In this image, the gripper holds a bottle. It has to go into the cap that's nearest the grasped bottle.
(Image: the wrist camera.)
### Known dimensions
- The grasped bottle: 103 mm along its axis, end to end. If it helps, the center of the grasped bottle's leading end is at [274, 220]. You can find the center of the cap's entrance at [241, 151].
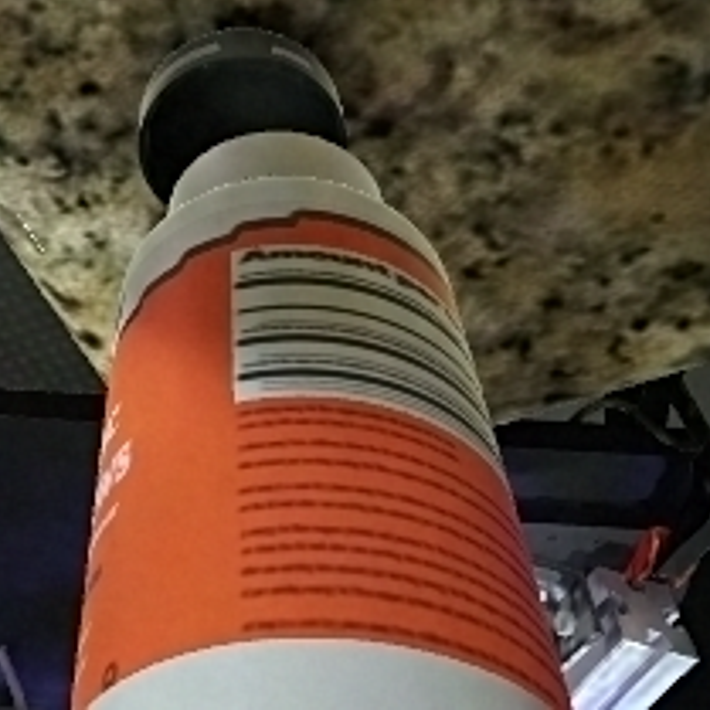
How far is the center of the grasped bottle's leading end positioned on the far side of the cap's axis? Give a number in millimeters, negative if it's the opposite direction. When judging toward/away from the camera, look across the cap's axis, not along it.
1.8

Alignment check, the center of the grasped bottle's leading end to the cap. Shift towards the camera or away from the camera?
towards

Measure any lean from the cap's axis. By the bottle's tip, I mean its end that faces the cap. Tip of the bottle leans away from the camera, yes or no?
No

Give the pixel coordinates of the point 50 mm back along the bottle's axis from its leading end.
[293, 459]

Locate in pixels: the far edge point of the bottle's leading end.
[281, 299]

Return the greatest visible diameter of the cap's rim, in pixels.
198 px

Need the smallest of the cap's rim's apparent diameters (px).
166 px

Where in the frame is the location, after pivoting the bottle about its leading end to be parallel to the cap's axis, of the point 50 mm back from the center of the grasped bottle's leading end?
[301, 446]

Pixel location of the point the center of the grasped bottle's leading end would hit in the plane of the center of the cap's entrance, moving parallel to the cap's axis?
[266, 156]
